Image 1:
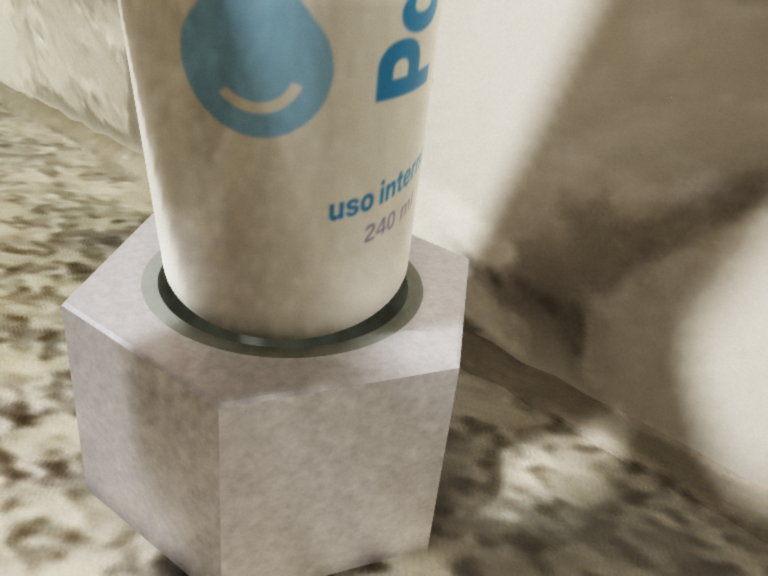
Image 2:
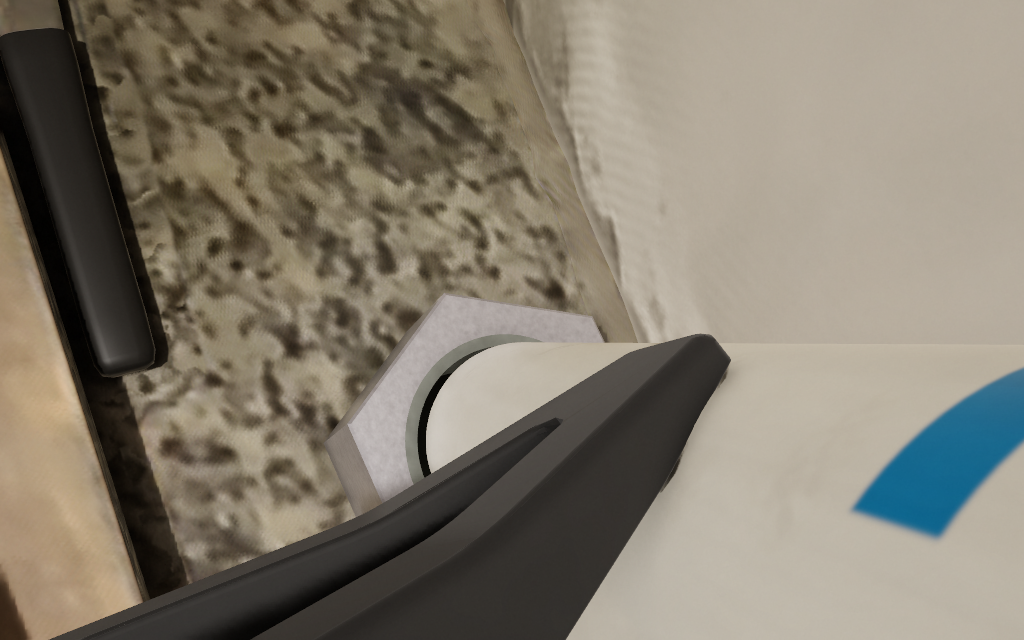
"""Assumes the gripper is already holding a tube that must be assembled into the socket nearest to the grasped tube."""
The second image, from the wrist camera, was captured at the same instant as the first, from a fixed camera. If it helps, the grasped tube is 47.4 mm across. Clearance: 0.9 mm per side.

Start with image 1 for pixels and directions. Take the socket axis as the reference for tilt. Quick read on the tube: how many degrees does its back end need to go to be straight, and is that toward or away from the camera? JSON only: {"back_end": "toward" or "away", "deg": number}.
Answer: {"back_end": "away", "deg": 14}
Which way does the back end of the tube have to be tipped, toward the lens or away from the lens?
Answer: Away from the lens
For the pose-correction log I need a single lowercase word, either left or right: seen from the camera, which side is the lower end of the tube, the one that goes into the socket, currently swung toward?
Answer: right
